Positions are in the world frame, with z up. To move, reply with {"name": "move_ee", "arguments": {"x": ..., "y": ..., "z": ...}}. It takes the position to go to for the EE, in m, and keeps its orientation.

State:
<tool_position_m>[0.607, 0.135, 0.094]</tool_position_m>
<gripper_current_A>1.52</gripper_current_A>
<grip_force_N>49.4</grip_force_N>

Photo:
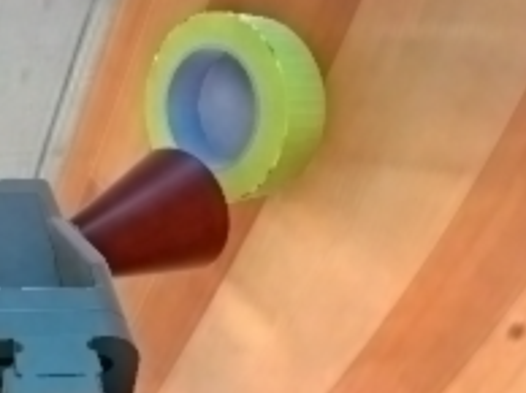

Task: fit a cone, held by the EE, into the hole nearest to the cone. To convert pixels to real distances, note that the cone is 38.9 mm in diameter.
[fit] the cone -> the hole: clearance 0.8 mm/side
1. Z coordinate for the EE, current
0.094
